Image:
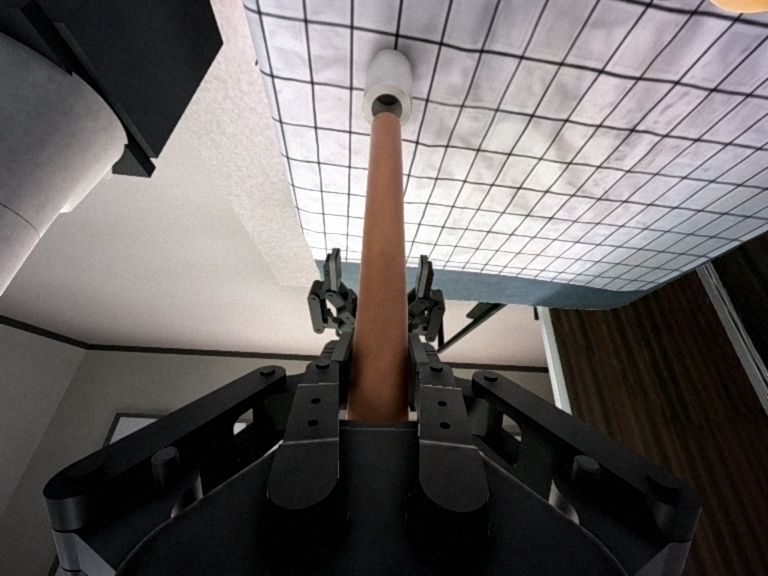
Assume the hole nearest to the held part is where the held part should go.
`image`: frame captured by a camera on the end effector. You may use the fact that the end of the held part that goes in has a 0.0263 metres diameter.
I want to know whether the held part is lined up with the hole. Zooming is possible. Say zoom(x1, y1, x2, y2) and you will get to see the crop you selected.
zoom(310, 60, 480, 230)
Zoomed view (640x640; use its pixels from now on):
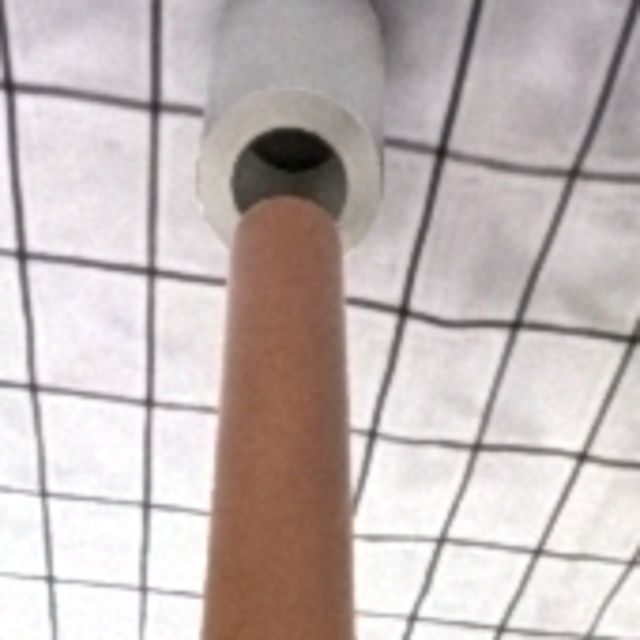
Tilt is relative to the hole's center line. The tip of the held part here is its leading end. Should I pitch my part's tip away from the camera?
No.
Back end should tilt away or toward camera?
away
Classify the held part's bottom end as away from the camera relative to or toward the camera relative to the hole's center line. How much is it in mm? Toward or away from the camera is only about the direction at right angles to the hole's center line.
3.9 mm away
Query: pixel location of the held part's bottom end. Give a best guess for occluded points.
[286, 251]
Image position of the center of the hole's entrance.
[289, 188]
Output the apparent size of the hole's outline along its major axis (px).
119
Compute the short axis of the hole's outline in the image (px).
115
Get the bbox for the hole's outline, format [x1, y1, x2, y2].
[230, 127, 348, 244]
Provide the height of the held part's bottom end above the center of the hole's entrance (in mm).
17.1
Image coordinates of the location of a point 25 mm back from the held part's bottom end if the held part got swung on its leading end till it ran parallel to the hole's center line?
[281, 325]
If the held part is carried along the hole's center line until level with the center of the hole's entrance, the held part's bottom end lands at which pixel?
[289, 205]
